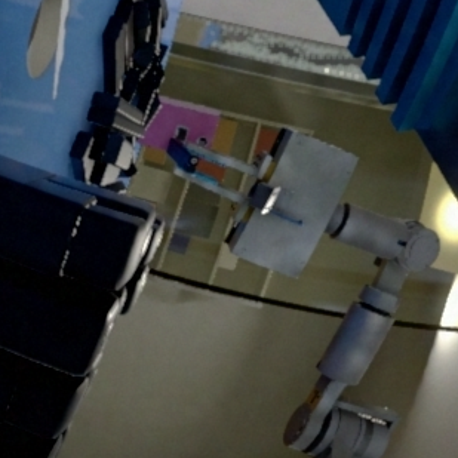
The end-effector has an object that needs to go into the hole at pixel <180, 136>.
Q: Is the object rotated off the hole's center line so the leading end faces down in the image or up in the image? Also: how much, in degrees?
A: up, 3°
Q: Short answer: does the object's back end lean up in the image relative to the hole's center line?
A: no
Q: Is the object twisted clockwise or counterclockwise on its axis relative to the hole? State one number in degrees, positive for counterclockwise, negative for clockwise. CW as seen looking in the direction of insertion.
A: -1
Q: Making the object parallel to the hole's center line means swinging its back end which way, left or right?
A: left
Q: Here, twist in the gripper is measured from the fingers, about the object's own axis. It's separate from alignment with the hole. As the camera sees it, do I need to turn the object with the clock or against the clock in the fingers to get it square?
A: with
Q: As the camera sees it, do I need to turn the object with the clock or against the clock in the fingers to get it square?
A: with
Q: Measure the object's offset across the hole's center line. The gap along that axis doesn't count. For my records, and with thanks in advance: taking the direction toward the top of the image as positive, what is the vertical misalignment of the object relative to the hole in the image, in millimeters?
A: -10.0 mm
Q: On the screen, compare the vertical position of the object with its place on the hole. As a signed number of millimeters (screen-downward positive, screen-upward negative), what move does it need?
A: -10.0 mm
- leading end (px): (172, 145)
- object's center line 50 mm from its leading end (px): (184, 157)
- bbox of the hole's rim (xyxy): [173, 126, 188, 146]
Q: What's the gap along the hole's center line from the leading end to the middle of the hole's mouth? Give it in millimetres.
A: Unclear when looking along the axis: about 0 to 51 mm. A look from the side would help.
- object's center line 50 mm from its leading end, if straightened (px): (166, 155)
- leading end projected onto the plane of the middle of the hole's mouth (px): (172, 145)
